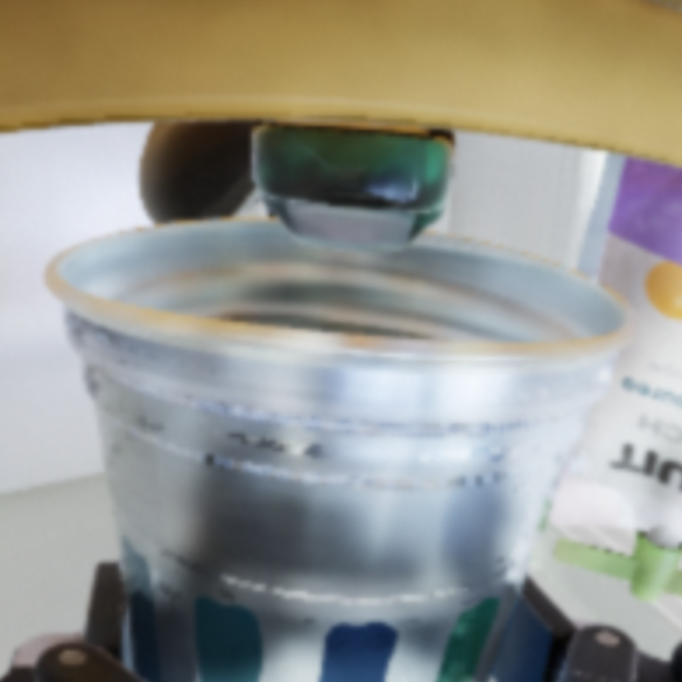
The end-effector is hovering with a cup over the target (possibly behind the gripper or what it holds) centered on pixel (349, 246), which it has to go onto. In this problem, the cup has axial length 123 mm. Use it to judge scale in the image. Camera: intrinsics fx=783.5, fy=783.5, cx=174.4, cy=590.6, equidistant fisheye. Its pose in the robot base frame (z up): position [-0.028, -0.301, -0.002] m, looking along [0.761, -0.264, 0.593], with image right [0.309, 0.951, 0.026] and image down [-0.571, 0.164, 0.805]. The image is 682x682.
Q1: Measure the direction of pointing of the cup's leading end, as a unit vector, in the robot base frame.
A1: [0.03, 0.01, -1.00]
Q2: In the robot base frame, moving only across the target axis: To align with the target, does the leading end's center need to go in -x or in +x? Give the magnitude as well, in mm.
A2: Can't tell exactly from this view: probably between 11.0 mm -x and 1.0 mm +x. I'd look again from closer, or from another side.
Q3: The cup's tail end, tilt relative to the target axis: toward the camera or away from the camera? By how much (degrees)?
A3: toward, 1°
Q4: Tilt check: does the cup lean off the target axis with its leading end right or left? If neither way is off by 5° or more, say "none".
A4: none
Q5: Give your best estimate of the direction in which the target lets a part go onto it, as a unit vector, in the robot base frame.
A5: [0.00, 0.00, -1.00]
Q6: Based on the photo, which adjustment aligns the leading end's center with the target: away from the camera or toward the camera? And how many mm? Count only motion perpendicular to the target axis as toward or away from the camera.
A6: Hard to tell from this view: probably between 6.0 mm toward and 7.0 mm away. I'd look again from closer, or from another side.
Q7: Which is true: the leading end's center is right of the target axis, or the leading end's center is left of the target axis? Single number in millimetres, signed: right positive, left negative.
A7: -0.7
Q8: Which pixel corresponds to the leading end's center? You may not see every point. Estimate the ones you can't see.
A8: (344, 256)
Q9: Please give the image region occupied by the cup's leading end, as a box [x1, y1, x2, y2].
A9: [45, 216, 641, 346]
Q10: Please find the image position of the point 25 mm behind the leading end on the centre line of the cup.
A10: (334, 397)
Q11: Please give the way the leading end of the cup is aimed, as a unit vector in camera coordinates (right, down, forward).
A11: [-0.01, -0.82, -0.58]
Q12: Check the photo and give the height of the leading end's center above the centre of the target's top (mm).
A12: 2.1 mm
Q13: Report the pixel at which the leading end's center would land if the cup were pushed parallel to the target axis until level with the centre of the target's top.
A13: (345, 244)
